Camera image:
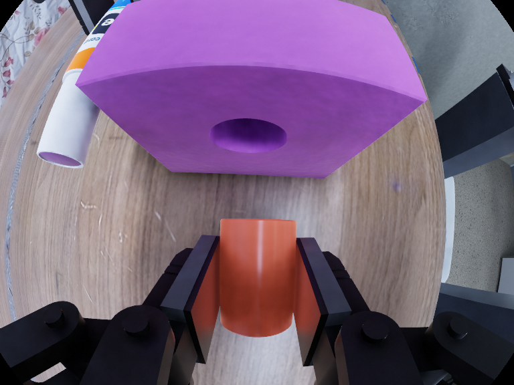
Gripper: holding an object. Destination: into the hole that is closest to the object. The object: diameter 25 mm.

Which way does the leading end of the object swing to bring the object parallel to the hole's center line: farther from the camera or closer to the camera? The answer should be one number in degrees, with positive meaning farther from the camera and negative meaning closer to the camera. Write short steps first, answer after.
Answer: If it were straight, the object would be seen about 87° from end-on
It's seen about 88° from end-on
Its rear end leans 88 - 87 = 1° farther from the camera, so its leading end points closer to the camera
Answer: 1

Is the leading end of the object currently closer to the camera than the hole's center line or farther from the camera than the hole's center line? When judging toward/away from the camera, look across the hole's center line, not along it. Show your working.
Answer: Leading end at x=258, y=220, hole at x=248, y=138
Gap along the axis ≈ 30.7 mm
Pushed straight in, it lands at x=261, y=135
Its miss has a component of 3.6 px closer to the camera
Scale that way ≈ 1.16 px/mm
Offset = 3.6 / 1.16 = 3.1 mm
Answer: closer

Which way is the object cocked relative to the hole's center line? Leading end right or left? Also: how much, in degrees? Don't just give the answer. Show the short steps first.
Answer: Leading end at x=258, y=220
30 mm back along its center line: x=256, y=306
If it were straight, that would be at x=255, y=307
The difference has a component of 1.5 px right
At about 2.96 px/mm, that's 1.5 / 2.96 = 0.5 mm
Its rear end leans asin(0.5 / 30) = 1° that way, so its leading end points left
Answer: left, 1 deg
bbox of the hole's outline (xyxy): [209, 118, 287, 152]
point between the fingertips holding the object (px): x=257, y=271
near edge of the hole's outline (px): x=247, y=118
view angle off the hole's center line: 64 deg
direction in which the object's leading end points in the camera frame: [0.02, -0.99, 0.17]
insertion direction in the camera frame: [0.04, -0.98, 0.19]
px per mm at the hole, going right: 2.6
